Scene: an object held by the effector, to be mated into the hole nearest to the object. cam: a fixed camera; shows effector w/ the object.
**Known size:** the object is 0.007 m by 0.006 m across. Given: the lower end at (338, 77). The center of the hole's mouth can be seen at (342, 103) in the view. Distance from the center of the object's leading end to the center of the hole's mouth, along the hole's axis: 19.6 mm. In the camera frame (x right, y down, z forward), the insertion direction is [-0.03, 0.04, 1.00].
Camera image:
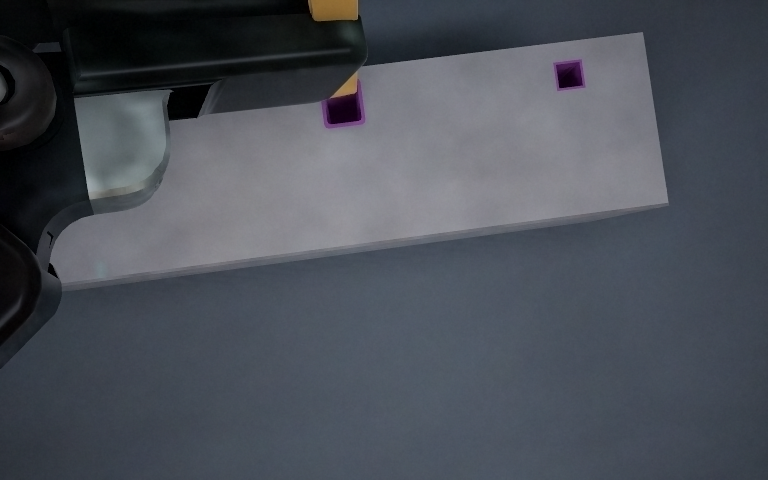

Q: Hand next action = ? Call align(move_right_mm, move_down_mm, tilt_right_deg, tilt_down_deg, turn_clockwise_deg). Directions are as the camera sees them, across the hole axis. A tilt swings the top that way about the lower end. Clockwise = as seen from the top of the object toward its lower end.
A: align(0.3, 0.0, -1, 0, 5)

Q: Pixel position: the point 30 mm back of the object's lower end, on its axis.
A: (333, 18)

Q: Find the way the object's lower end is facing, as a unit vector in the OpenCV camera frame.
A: [-0.04, 0.04, 1.00]

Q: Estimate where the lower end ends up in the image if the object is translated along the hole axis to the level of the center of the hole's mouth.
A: (341, 103)

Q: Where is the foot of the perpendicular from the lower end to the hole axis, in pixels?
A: (339, 77)

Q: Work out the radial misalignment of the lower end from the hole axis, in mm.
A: 0.3 mm
